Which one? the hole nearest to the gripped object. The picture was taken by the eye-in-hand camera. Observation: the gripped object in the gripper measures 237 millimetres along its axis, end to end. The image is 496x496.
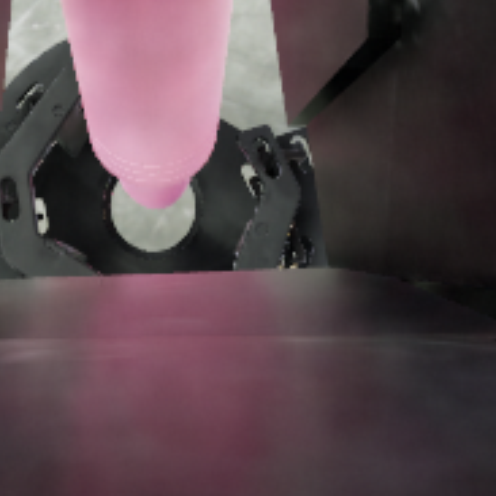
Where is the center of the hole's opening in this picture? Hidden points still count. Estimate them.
x=151, y=204
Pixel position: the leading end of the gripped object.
x=155, y=182
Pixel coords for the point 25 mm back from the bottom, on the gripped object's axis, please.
x=153, y=144
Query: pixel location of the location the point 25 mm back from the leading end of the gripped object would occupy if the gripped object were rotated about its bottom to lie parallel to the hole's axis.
x=154, y=167
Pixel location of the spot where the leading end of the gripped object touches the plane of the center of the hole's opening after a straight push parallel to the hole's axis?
x=156, y=195
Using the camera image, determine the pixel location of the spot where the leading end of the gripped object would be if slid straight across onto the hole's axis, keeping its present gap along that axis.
x=149, y=192
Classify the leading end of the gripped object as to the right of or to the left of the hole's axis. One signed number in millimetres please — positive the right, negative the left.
2
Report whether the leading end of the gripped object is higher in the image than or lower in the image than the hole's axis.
higher
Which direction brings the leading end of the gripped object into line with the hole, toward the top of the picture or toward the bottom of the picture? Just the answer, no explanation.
down
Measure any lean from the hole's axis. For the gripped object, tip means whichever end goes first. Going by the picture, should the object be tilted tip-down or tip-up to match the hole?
tip-up
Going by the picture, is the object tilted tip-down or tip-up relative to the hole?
tip-down
